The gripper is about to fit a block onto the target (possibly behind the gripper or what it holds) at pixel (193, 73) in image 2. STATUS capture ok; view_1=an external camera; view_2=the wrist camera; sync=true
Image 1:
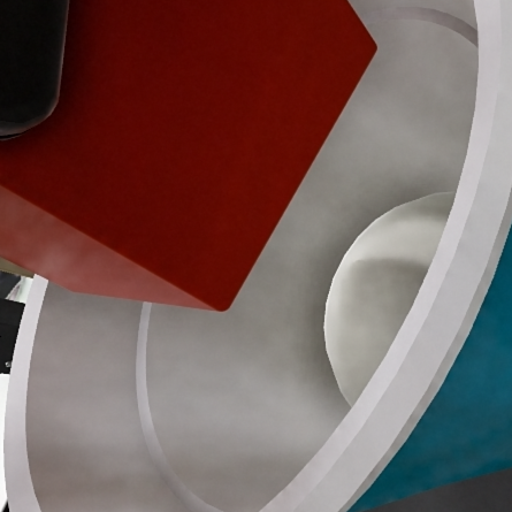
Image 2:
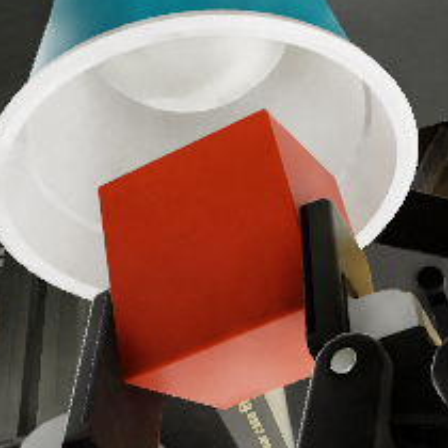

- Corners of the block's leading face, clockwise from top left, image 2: [95, 186], [264, 105], [335, 176], [190, 241]
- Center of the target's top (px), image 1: [373, 284]
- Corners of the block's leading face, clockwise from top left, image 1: [216, 102], [382, 47], [229, 315], [76, 294]
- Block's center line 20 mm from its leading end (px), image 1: [88, 66]
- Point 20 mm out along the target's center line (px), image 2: [199, 125]
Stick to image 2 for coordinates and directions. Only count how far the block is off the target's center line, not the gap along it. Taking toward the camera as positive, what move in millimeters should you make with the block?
4.5 mm
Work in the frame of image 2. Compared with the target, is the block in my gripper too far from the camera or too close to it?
It's too far from the camera.
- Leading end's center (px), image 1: [221, 177]
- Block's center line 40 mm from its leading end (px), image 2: [261, 344]
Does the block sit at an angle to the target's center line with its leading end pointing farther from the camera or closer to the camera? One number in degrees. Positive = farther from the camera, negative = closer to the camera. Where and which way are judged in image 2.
-12.2
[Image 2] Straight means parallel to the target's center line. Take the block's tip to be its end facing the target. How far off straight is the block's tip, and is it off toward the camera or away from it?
12.2°, toward the camera
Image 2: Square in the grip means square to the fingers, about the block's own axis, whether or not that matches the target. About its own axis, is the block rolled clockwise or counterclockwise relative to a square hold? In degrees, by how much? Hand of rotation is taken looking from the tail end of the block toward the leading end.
Counterclockwise, 1.0 deg
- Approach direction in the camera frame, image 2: [-0.15, -0.63, 0.77]
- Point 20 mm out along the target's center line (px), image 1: [297, 249]
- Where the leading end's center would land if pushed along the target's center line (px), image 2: [209, 83]
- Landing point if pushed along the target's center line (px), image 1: [374, 257]
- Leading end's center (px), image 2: [223, 180]
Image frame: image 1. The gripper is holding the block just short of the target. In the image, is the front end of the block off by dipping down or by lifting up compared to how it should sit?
down
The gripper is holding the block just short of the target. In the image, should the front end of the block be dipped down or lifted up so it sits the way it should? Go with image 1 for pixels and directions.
up
